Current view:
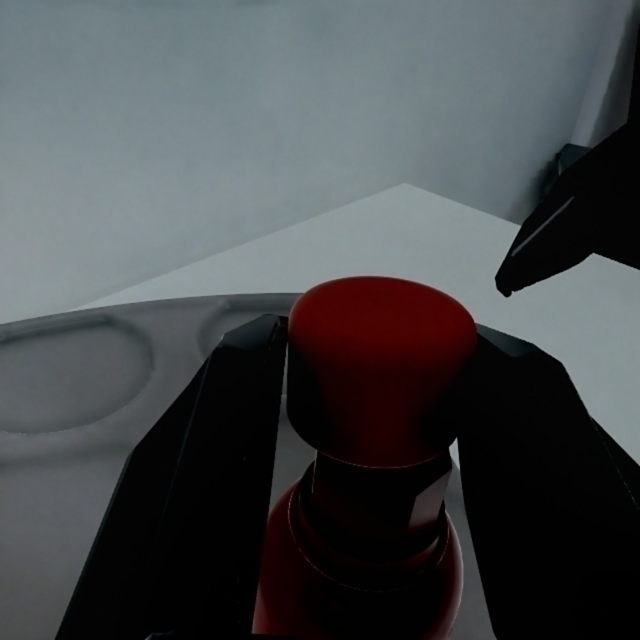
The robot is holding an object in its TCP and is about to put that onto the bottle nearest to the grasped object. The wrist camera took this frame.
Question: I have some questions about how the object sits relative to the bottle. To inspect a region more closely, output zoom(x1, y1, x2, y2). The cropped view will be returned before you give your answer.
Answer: zoom(190, 270, 510, 590)
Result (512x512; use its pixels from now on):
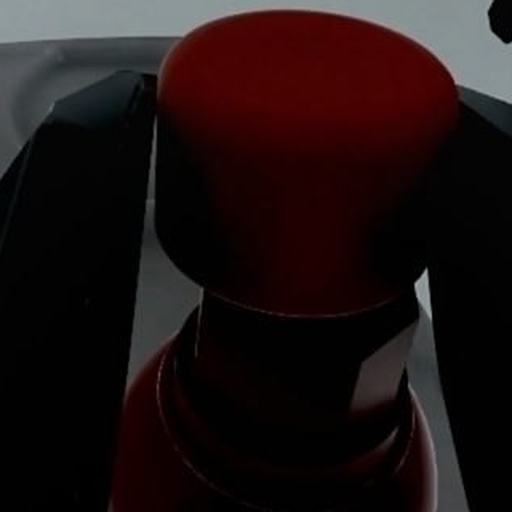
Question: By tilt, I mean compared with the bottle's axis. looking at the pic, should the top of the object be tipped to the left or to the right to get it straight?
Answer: right
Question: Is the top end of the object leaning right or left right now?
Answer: Left
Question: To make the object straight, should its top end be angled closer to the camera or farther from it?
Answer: It should be angled closer to the camera.
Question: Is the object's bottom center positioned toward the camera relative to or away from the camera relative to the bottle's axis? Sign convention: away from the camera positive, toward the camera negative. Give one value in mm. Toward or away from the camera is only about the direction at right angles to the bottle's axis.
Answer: 2
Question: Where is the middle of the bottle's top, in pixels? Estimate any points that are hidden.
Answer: (310, 271)
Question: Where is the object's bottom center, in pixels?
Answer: (292, 224)
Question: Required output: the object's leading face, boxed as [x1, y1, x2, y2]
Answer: [154, 152, 431, 319]
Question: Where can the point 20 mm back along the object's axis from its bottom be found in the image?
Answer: (310, 62)
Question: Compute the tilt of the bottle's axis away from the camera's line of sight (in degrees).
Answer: 45°
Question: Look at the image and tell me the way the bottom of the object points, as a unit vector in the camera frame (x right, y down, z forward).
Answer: [-0.05, 0.89, 0.46]
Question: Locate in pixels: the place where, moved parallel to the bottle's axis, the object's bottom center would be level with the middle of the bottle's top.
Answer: (286, 254)
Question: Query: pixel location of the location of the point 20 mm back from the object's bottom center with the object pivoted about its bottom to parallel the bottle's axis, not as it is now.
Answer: (319, 75)
